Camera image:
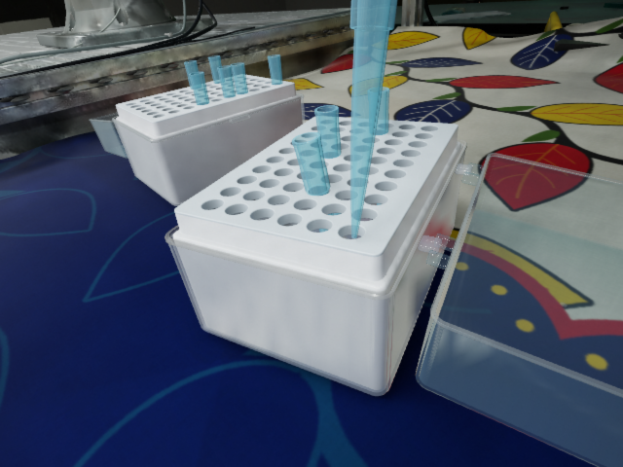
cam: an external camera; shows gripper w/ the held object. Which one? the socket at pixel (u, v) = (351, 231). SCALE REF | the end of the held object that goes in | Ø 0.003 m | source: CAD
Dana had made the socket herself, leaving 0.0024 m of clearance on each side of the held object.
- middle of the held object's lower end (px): [354, 237]
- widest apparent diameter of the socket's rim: 27 px
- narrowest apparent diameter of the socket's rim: 14 px
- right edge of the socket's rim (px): [365, 230]
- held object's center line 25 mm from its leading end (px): [361, 152]
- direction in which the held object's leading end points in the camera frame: [-0.01, 0.83, 0.56]
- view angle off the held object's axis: 56 degrees
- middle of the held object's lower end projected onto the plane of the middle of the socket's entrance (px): [354, 241]
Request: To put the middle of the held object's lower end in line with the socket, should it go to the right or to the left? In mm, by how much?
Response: left, 0.7 mm
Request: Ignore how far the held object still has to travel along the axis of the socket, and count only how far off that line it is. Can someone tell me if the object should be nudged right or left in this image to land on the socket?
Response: It should be nudged left.
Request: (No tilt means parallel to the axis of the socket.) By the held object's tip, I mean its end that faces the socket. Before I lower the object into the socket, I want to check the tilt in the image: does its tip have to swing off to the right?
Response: Yes
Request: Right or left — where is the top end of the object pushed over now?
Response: It is pushed over to the right.
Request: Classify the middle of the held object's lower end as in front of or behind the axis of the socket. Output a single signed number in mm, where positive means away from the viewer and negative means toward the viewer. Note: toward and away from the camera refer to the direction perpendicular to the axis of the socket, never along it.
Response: -5.4
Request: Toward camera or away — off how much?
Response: 5.4 mm toward the camera.
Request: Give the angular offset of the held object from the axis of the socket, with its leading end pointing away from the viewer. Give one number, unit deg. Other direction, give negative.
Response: 1
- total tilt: 6 degrees
